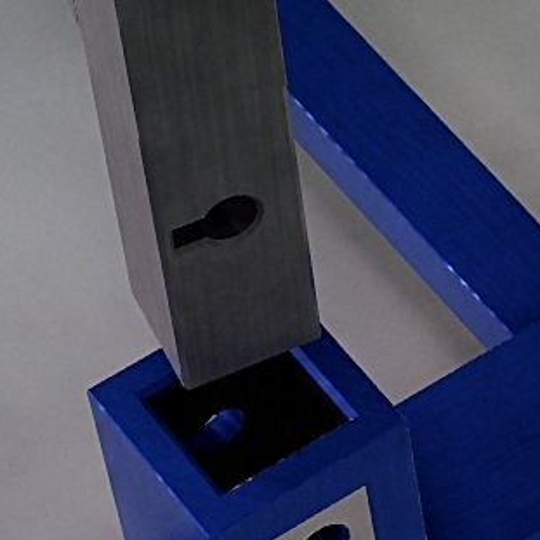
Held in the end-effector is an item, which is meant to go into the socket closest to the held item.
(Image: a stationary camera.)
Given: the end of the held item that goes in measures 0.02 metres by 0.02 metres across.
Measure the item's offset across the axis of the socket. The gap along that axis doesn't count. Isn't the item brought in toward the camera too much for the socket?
No

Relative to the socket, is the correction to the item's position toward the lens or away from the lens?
Toward the lens

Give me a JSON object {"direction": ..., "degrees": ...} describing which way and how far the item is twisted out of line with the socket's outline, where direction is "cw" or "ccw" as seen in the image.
{"direction": "cw", "degrees": 9}
